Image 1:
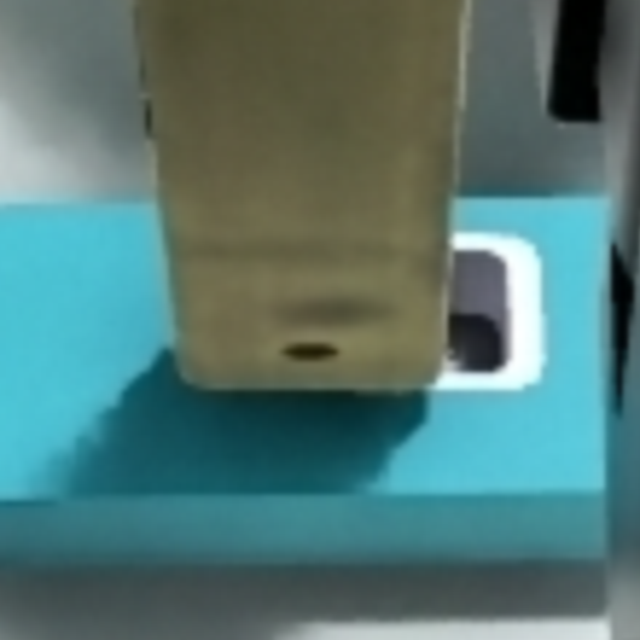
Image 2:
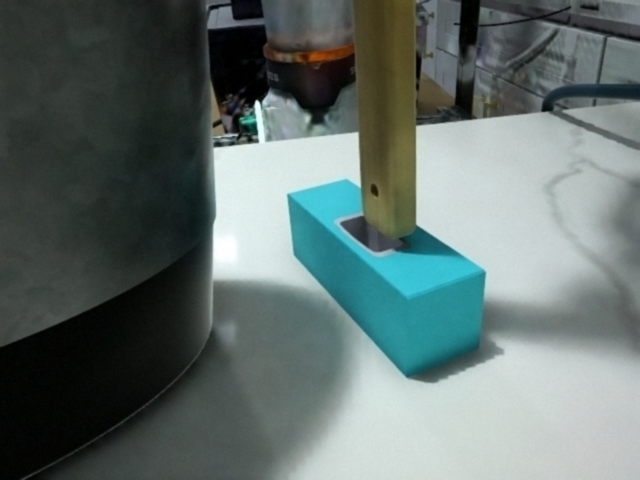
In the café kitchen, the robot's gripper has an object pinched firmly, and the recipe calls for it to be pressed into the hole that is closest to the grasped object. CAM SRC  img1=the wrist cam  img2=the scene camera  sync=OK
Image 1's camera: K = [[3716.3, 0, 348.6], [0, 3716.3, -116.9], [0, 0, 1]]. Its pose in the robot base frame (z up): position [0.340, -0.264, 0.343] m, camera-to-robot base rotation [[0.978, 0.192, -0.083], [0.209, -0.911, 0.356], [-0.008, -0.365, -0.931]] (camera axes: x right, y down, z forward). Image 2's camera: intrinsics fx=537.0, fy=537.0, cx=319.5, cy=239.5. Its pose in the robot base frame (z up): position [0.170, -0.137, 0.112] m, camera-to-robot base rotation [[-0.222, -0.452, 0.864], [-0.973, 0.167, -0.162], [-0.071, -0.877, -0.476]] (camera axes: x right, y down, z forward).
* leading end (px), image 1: (311, 348)
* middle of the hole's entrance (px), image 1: (363, 310)
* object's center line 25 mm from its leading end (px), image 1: (309, 266)
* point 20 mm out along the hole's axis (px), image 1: (362, 247)
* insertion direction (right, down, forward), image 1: [0.01, 0.37, 0.93]
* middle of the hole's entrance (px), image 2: (369, 233)
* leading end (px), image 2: (387, 228)
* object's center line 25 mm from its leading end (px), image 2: (384, 155)
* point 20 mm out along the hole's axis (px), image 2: (367, 176)
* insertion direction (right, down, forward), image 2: [0.07, 0.88, 0.48]
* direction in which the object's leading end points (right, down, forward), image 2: [0.09, 0.88, 0.47]
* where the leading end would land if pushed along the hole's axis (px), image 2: (387, 235)
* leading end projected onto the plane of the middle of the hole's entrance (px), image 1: (311, 356)
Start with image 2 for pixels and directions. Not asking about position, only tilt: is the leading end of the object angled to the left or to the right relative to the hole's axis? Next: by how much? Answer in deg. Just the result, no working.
1.1° right
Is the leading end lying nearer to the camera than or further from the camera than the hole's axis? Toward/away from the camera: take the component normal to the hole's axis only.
nearer
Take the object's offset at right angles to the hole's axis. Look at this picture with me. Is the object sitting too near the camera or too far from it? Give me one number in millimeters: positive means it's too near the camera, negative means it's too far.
+1.9 mm
